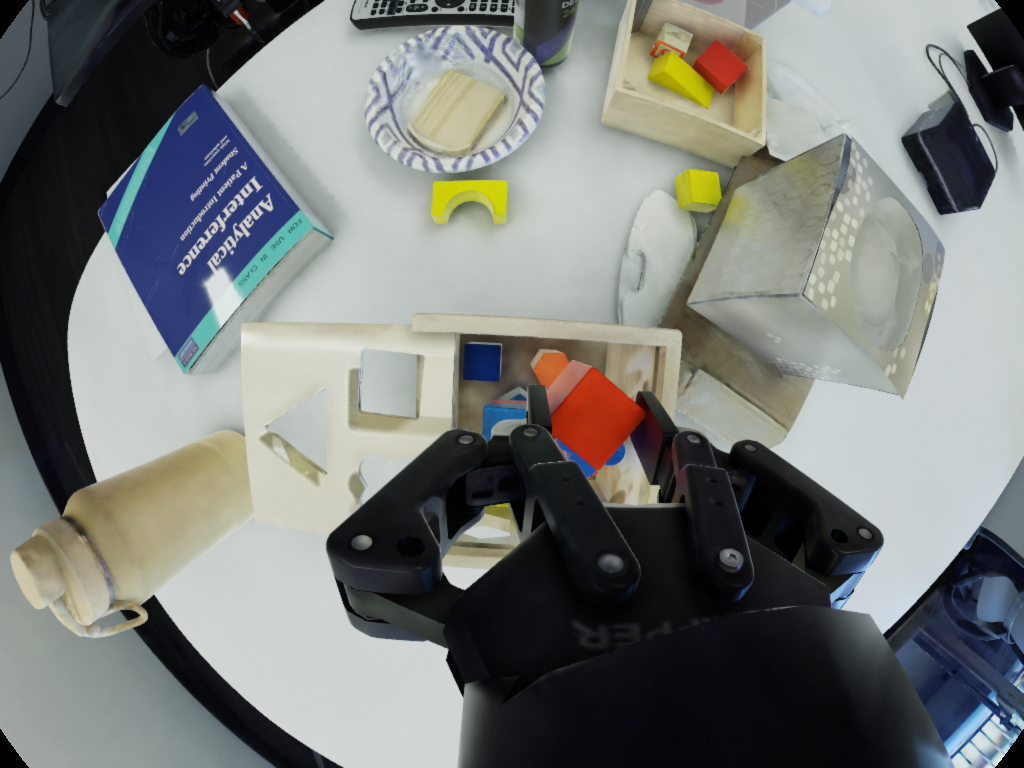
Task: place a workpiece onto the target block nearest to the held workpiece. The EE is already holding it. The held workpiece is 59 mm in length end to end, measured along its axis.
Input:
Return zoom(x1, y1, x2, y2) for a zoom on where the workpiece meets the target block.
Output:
zoom(500, 350, 650, 500)
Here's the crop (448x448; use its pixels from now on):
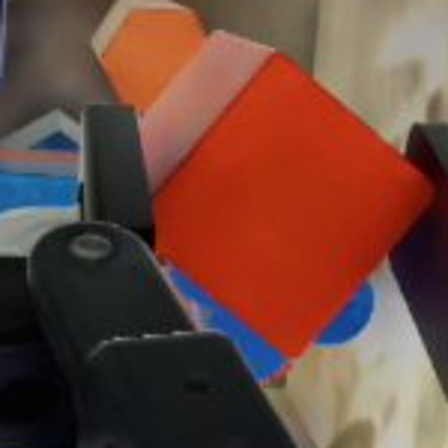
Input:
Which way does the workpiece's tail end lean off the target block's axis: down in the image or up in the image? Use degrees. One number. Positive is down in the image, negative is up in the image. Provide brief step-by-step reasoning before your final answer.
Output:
Leading end at [226, 145]
50 mm back along its center line: [281, 196]
If it were straight, that would be at [282, 207]
The difference has a component of 10.4 px up in the image
At about 7.48 px/mm, that's 10.4 / 7.48 = 1.4 mm
Its tail end leans asin(1.4 / 50) = 2° that way, so its leading end points down in the image
=> -2
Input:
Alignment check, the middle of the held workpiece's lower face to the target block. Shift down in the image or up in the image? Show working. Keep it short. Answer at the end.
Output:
Leading end at [226, 145], target block at [160, 62]
Gap along the axis ≈ 77.4 mm
Pushed straight on, it lands at [176, 90]
Its miss has a component of 28.4 px down in the image
Scale that way ≈ 4.34 px/mm
Offset = 28.4 / 4.34 = 6.5 mm
=> Up
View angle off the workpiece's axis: 11 degrees
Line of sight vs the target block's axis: 8 degrees
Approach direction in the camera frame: [0.00, -0.13, 0.99]
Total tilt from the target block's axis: 2 degrees
